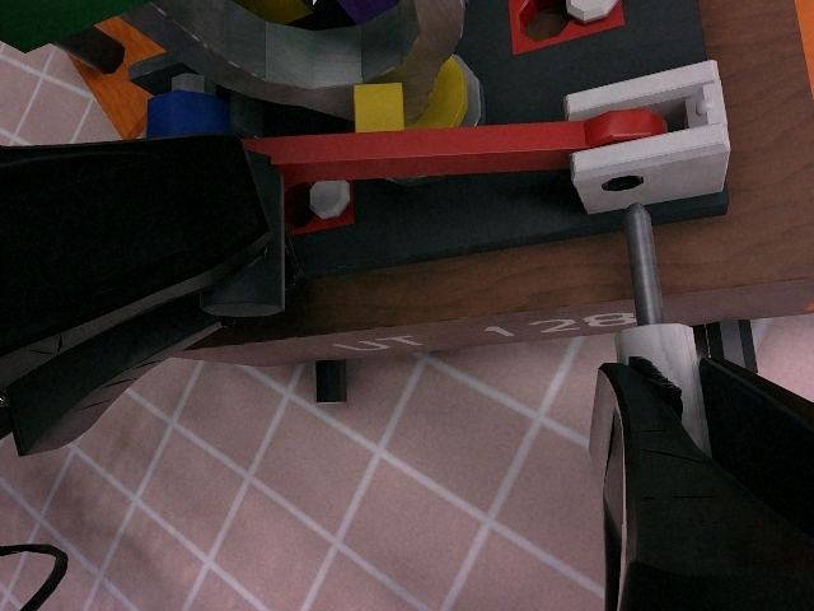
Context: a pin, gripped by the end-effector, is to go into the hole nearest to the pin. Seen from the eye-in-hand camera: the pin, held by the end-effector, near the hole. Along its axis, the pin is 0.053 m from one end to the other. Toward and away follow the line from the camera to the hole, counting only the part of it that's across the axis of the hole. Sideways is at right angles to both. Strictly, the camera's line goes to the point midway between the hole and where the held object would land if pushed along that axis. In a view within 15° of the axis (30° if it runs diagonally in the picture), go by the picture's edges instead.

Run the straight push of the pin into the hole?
No. Swing the pin's back end 4° further from the camera, pivoting on its leading end. Shift the pin 1.9 mm to the left and 2.8 mm nearer to the camera. Then push it straight in.

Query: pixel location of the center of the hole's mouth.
(622, 183)

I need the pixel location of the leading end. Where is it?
(635, 204)

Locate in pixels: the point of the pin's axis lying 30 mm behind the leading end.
(654, 351)

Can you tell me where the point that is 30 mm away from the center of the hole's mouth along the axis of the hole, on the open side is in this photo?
(640, 331)

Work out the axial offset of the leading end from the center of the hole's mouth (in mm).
4.0 mm

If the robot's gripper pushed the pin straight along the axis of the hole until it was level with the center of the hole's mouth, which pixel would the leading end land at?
(632, 186)
